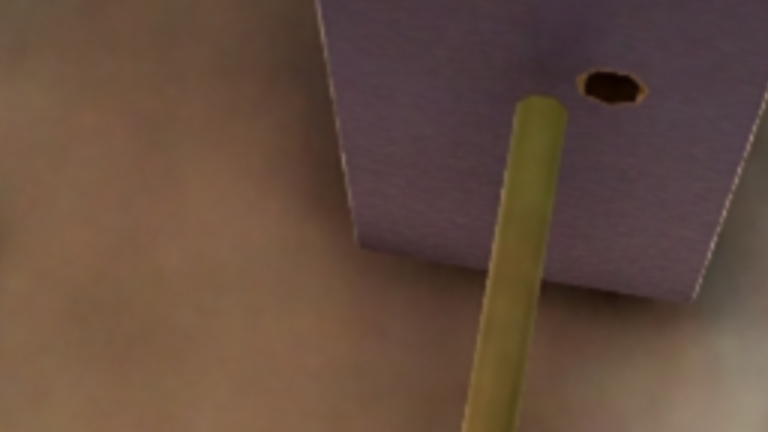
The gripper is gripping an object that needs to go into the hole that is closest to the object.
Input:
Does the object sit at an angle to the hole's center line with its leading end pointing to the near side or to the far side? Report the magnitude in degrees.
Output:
far side, 5.2°
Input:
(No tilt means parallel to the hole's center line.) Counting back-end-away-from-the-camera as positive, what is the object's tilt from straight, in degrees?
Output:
-5.2 degrees
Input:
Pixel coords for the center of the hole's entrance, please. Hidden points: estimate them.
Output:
x=611, y=87
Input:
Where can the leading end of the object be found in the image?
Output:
x=542, y=109
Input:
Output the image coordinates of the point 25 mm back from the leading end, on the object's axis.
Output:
x=487, y=418
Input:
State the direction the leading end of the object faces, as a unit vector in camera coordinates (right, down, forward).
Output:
[0.17, -0.94, 0.29]
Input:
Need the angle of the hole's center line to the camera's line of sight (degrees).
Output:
61.1°
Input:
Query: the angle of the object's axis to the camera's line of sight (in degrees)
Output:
57.0°
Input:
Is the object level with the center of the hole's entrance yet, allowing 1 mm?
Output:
no
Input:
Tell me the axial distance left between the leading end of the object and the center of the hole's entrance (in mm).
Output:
3 mm
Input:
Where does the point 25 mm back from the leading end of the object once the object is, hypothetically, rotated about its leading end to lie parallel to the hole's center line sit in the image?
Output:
x=482, y=429
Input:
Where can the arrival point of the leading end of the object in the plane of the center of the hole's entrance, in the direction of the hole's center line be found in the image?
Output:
x=549, y=73
